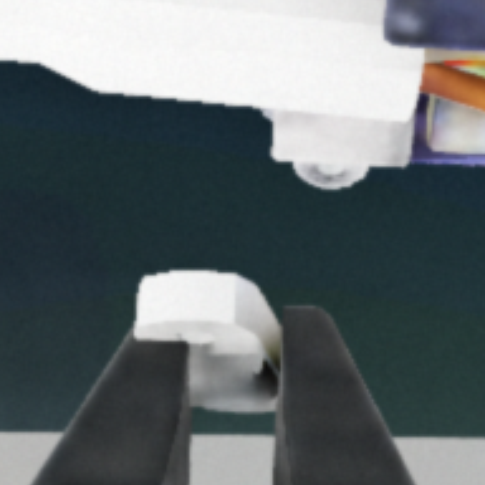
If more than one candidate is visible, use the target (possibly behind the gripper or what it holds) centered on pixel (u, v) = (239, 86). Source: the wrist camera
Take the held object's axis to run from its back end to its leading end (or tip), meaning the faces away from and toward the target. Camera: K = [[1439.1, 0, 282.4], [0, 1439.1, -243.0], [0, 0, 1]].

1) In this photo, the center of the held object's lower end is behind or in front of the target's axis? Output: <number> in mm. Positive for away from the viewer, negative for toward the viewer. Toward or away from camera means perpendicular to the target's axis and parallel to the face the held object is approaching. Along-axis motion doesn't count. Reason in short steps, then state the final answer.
Leading end at (222, 324), target at (239, 86)
Gap along the axis ≈ 17.6 mm
Pushed straight on, it lands at (238, 118)
Its miss has a component of 32.4 px away from the viewer
Scale that way ≈ 8.43 px/mm
Offset = 32.4 / 8.43 = 3.8 mm
Final answer: 3.8
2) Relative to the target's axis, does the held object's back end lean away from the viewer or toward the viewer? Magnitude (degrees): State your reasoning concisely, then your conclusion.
If it were straight, the held object would be seen about 59° from end-on
It's seen about 73° from end-on
Its back end leans 73 - 59 = 14° away from the viewer, so its leading end points toward the viewer
Final answer: 14 degrees away
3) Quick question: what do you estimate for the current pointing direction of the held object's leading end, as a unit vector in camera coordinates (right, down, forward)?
[0.03, -0.78, 0.62]
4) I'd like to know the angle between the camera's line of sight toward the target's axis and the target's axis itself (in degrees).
50
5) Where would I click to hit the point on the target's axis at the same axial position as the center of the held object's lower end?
(223, 291)
